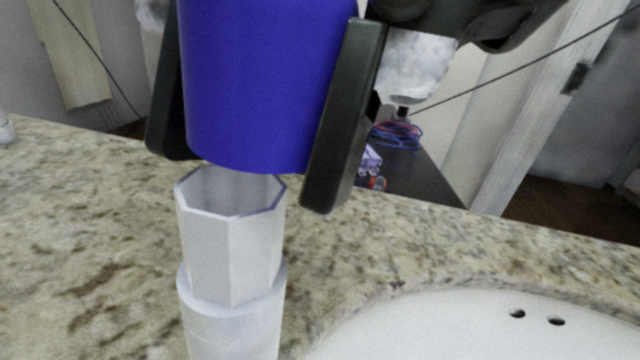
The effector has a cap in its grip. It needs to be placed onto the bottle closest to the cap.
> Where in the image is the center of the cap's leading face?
[264, 139]
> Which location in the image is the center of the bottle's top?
[232, 185]
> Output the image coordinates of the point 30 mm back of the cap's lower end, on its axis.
[273, 1]
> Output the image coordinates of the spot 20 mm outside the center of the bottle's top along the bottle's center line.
[231, 115]
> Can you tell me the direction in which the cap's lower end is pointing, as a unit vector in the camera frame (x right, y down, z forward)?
[-0.15, 0.86, 0.49]
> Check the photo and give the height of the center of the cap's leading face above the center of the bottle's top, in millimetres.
15 mm
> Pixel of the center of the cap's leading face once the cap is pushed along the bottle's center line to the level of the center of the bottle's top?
[262, 187]
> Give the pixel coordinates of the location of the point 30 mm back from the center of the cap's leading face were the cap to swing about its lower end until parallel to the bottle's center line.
[271, 1]
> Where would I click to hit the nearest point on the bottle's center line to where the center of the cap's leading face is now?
[232, 136]
